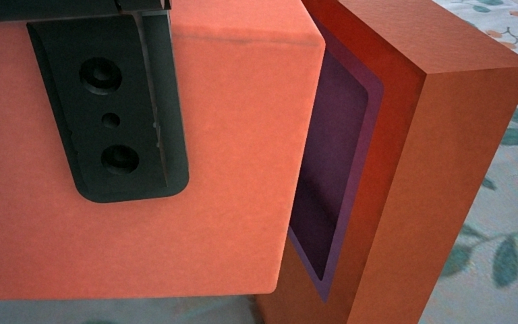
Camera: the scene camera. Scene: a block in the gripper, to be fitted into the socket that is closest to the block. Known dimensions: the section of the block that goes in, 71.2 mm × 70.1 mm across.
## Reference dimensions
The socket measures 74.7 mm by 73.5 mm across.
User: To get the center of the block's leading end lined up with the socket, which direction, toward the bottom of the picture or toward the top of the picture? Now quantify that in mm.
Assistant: down, 7.5 mm
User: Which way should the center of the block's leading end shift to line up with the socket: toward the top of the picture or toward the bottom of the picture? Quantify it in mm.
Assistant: down, 7.5 mm
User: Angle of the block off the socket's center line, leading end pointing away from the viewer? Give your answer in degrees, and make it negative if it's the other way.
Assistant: -9
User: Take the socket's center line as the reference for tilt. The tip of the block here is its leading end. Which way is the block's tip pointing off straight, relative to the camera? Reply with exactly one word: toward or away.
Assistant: toward
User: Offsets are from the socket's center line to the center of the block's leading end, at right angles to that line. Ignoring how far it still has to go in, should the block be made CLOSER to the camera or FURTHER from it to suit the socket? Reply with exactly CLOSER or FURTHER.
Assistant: FURTHER
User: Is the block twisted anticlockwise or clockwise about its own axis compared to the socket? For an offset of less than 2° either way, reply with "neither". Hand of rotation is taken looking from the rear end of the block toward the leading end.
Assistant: neither
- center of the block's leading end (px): [275, 110]
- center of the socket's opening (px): [294, 132]
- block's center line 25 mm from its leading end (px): [183, 106]
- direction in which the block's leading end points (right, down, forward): [0.99, 0.02, 0.17]
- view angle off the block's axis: 79°
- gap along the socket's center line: 19.4 mm
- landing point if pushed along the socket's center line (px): [338, 104]
